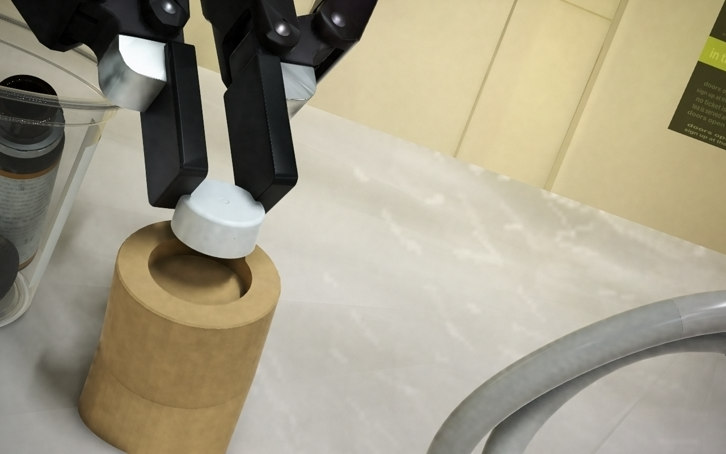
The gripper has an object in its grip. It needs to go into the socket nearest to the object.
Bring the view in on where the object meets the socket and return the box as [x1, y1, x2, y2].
[110, 150, 320, 360]
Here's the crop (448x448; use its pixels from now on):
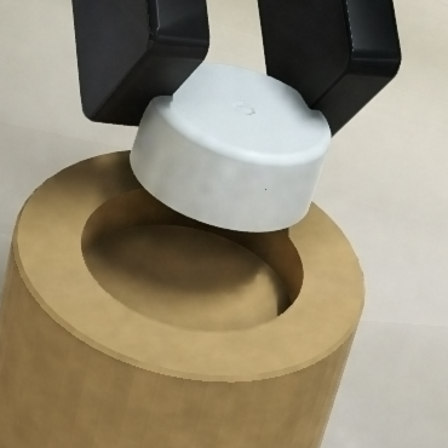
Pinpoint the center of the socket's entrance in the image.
(193, 256)
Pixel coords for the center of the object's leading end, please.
(220, 179)
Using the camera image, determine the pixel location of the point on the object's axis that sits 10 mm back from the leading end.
(244, 108)
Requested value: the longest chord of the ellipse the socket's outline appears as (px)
226 px
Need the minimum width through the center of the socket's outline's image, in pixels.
139 px
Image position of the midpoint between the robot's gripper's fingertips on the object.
(243, 96)
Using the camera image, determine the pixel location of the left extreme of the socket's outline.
(82, 229)
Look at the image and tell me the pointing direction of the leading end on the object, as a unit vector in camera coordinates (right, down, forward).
[-0.34, 0.83, 0.44]
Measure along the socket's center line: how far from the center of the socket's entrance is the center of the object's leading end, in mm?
5.4 mm
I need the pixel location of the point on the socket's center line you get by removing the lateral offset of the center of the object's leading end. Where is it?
(202, 220)
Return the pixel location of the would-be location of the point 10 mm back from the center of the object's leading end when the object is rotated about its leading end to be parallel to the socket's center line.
(237, 112)
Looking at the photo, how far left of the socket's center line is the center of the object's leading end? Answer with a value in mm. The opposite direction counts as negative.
-0.8
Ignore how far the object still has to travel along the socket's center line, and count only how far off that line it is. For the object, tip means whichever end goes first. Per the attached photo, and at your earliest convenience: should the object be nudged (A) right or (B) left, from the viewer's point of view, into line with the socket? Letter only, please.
B
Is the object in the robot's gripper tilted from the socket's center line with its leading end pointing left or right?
Left
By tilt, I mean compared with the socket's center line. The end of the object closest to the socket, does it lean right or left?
It leans left.
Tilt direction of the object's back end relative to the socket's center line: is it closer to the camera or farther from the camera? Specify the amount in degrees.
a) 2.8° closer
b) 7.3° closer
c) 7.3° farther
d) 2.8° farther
c
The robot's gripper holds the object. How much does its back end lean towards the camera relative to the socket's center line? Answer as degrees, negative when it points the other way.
-7.3
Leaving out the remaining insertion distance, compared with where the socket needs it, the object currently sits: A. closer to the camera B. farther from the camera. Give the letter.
B
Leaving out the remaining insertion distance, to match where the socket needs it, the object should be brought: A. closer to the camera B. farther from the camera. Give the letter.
A
